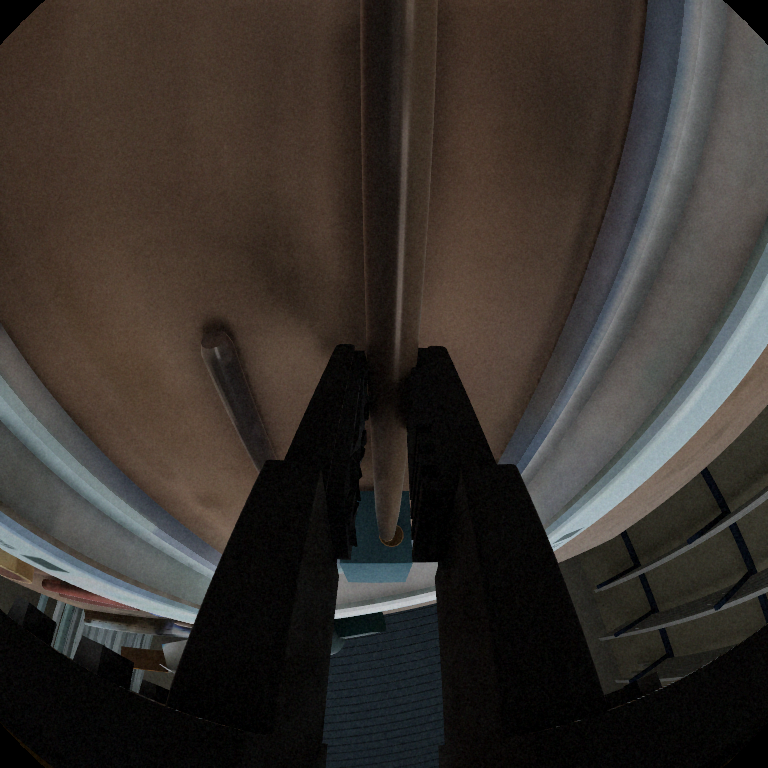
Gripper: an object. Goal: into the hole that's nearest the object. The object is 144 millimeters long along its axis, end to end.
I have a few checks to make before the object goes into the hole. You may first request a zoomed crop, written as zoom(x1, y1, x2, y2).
zoom(350, 490, 450, 590)
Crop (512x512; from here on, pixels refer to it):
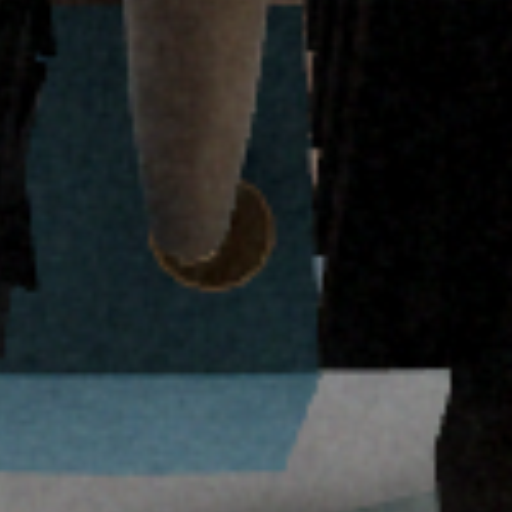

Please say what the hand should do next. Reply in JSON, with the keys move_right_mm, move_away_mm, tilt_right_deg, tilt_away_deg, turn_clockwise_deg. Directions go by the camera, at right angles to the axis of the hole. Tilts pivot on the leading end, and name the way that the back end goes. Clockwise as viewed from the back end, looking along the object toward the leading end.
{"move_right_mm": 1.6, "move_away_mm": 3.0, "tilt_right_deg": 1, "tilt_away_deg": -5, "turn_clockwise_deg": 0}
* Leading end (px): [187, 228]
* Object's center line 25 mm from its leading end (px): [192, 67]
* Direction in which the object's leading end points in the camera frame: [-0.01, 0.73, 0.68]
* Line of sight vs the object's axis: 23°
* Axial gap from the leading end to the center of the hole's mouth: 0.9 cm
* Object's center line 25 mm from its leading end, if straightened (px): [196, 99]
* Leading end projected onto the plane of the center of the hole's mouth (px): [185, 266]
